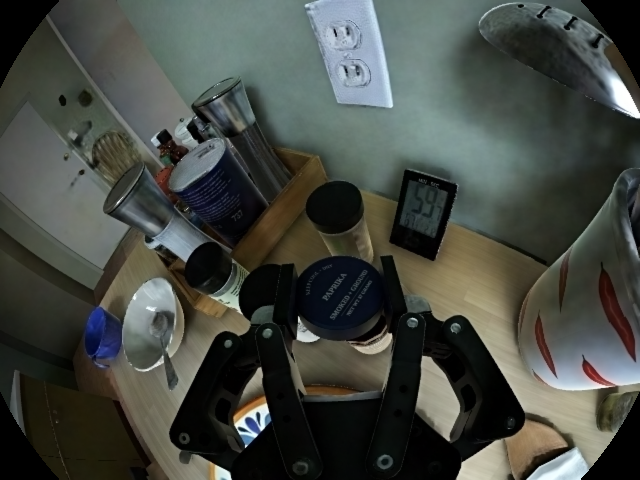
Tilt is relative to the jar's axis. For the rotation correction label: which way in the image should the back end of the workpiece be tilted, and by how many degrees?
Left, 10°
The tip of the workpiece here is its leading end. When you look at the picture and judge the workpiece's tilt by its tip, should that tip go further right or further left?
The tip should go further right.
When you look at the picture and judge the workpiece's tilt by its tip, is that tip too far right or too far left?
The tip is too far left.
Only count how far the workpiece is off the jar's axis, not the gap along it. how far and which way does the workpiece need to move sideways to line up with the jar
7.0 mm right
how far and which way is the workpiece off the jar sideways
7.0 mm left
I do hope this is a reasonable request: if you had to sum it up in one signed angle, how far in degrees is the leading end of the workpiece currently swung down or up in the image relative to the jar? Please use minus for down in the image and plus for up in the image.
-16°
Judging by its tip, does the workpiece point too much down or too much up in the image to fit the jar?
down
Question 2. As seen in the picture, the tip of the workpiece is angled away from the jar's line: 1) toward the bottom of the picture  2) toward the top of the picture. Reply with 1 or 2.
1
